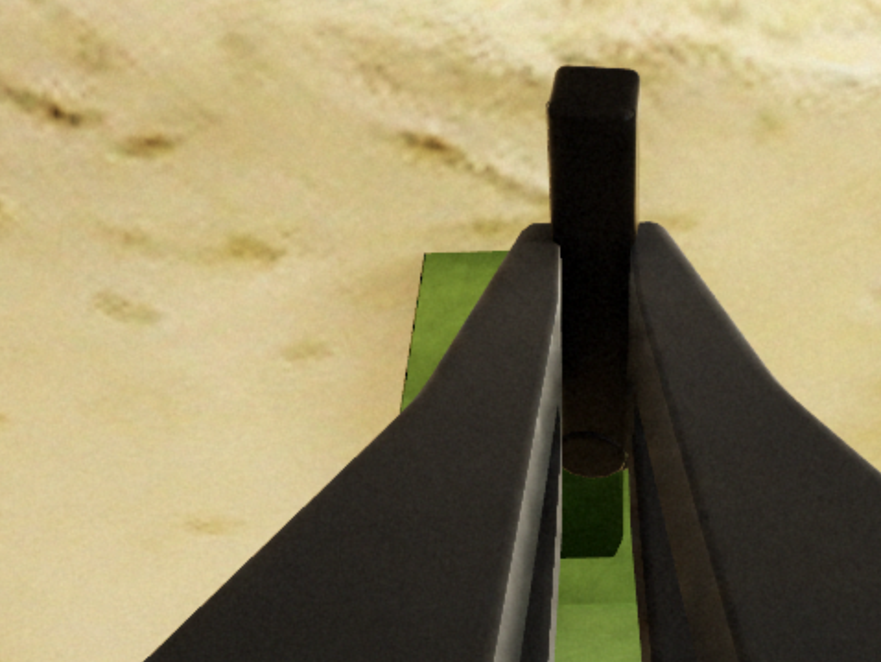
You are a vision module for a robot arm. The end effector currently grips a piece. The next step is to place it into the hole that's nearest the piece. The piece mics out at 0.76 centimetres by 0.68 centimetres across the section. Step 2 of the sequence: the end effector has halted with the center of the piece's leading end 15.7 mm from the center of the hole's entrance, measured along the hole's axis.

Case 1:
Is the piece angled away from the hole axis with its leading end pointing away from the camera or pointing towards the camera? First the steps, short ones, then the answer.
If it were straight, the piece would be seen about 29° from end-on
It's seen about 35° from end-on
Its tail end leans 35 - 29 = 6° away from the camera, so its leading end points towards the camera
Final answer: Towards

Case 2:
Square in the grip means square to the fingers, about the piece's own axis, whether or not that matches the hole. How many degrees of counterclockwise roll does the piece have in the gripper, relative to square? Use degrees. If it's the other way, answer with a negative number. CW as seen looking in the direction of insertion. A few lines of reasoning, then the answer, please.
Across its leading end, its midline runs from (563,446) to (633,452)
Square in the fingers, that would run from (563,450) to (633,448)
So it's rolled about 7° clockwise
Final answer: -7

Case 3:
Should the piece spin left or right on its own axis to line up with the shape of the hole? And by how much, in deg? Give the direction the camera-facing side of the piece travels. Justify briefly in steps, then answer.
Across its leading end, its midline runs from (563,446) to (633,452)
Matched to the hole, that would run from (563,449) to (633,450)
So it's rolled about 5° left
Final answer: 5° right

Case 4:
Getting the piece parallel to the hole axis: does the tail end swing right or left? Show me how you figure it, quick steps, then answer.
Leading end at (598,449)
30 mm back along its center line: (596,235)
If it were straight, that would be at (573,266)
The difference has a component of 27.7 px right
At about 11.86 px/mm, that's 27.7 / 11.86 = 2.3 mm
Its tail end leans asin(2.3 / 30) = 4° that way, so its leading end points left
Final answer: Left

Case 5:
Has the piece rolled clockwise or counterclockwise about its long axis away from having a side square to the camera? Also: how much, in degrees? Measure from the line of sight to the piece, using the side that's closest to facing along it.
7° clockwise

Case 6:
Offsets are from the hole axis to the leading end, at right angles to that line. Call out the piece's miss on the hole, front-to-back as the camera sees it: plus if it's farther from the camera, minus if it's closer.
-3.1 mm

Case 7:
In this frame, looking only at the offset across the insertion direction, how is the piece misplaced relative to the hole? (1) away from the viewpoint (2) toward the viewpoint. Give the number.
2
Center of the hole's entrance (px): (566,504)
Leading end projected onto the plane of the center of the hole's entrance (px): (608,524)
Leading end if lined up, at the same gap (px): (553,429)
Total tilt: 7°
